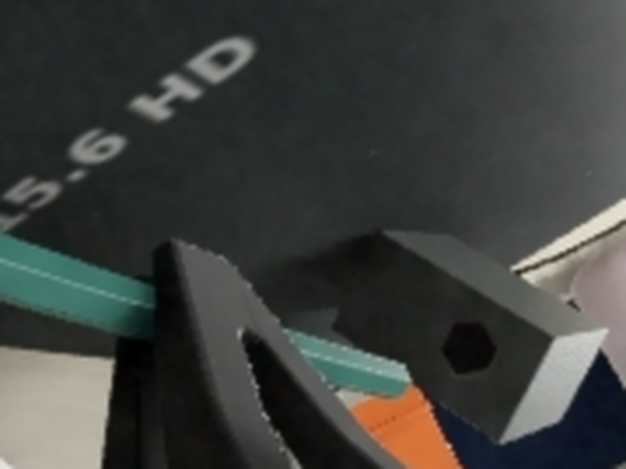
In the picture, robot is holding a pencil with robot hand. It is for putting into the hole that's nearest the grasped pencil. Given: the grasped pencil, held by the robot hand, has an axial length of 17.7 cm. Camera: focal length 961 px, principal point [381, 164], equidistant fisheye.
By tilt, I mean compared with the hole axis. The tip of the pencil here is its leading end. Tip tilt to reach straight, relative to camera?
6° toward the camera.
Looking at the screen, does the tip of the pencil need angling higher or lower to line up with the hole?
Higher
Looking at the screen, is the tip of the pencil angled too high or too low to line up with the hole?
Too low
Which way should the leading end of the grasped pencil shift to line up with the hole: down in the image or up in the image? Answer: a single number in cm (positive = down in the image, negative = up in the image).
-0.40
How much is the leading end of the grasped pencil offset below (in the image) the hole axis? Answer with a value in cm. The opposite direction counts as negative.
0.40
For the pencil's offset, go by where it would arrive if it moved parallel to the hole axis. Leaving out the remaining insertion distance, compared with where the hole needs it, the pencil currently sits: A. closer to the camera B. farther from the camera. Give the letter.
B
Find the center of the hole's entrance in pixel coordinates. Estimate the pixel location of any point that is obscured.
[468, 349]
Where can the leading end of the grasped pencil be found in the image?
[395, 382]
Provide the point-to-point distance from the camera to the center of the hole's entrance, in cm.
20.5 cm
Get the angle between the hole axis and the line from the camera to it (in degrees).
26 degrees
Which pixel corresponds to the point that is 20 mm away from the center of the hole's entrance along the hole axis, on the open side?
[423, 356]
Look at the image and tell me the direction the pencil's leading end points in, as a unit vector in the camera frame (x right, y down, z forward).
[0.46, 0.31, 0.83]
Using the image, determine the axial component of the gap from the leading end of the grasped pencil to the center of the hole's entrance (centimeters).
2.36 cm
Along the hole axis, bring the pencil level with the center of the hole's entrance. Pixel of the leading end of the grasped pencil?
[451, 371]
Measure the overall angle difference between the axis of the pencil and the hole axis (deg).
13 degrees
